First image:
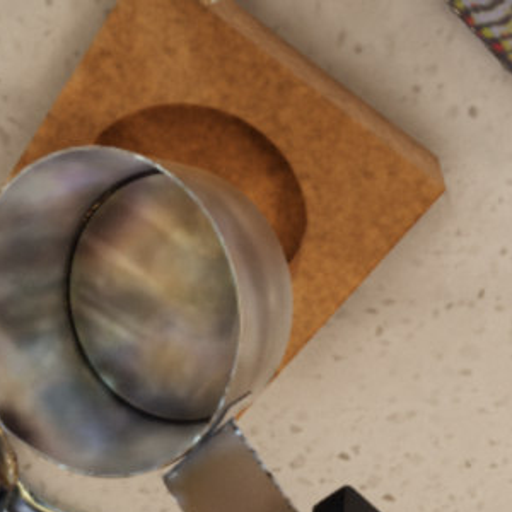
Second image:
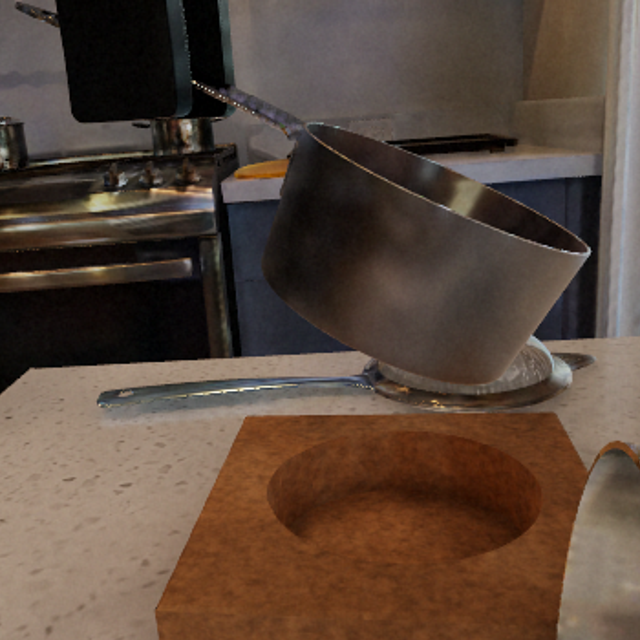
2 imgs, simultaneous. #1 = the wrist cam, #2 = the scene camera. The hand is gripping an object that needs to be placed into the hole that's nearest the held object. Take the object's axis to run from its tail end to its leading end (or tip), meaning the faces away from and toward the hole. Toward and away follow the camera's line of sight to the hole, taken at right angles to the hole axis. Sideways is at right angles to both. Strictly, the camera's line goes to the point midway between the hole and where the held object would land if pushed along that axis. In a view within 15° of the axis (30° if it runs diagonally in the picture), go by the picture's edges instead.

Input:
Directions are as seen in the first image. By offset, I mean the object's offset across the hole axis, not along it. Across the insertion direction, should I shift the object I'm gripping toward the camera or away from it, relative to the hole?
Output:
I should shift it away from the camera.
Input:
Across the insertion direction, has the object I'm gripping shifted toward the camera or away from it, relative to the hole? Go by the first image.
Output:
It has shifted toward the camera.
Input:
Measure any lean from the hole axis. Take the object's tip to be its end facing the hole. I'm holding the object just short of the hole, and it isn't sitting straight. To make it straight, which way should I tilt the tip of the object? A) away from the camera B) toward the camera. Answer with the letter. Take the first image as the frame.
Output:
B
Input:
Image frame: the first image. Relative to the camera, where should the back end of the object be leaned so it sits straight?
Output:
Away from the camera
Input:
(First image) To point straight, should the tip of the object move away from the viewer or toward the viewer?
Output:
toward
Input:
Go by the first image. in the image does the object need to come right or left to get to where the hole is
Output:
left
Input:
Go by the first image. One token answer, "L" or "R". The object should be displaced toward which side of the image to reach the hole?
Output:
L
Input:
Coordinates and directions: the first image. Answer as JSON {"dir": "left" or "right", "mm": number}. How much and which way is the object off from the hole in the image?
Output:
{"dir": "right", "mm": 3.1}
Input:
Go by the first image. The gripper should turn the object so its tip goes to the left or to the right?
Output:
So the tip goes to the left.
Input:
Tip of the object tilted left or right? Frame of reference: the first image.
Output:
Right
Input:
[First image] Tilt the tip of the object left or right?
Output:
Left
